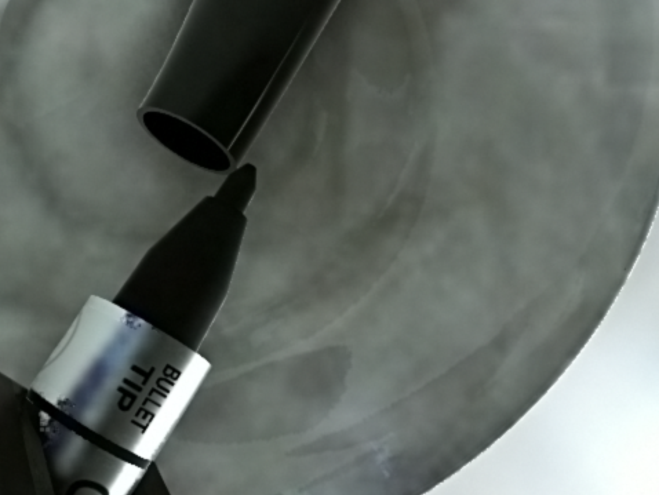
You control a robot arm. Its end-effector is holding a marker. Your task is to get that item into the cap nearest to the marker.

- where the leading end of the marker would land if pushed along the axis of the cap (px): (255, 159)
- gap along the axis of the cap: 0.9 mm
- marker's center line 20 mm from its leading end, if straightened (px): (169, 307)
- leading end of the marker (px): (252, 164)
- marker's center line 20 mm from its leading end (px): (167, 304)
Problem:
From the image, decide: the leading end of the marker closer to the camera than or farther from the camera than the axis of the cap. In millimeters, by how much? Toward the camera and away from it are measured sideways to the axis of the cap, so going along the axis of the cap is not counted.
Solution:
7.9 mm closer
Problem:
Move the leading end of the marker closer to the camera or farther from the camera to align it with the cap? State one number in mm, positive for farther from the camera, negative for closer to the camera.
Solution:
+7.9
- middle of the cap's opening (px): (185, 142)
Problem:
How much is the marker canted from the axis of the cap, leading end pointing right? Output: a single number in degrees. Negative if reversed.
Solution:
+1
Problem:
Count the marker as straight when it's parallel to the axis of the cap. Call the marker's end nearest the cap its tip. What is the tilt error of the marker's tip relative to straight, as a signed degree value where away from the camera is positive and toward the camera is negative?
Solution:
+3°
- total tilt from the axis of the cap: 3°
